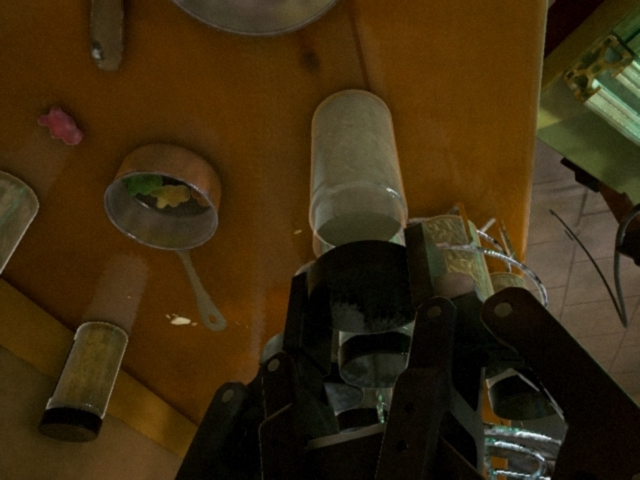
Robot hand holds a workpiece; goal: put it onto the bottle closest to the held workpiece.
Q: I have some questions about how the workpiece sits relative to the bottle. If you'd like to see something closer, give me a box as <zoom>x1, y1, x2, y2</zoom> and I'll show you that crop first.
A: <zoom>250, 140, 460, 350</zoom>
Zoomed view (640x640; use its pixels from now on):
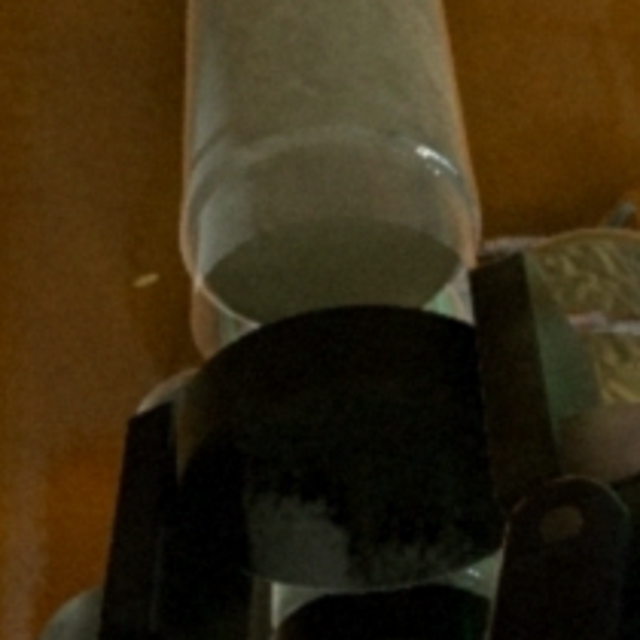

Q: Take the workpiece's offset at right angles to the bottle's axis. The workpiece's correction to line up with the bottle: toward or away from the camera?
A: Away

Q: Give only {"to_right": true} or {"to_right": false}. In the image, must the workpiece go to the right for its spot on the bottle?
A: {"to_right": false}

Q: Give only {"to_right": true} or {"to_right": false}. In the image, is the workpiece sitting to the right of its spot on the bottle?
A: {"to_right": true}

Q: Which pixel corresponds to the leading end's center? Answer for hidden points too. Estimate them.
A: x=354, y=419

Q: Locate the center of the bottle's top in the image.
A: x=331, y=252

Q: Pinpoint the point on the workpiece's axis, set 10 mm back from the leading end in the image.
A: x=360, y=485

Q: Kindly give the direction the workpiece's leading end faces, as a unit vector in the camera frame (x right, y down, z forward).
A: [-0.01, -0.75, 0.66]

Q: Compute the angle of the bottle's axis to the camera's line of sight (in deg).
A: 46°

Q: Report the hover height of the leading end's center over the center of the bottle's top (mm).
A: 32 mm

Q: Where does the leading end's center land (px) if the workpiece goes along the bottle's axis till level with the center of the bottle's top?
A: x=340, y=238
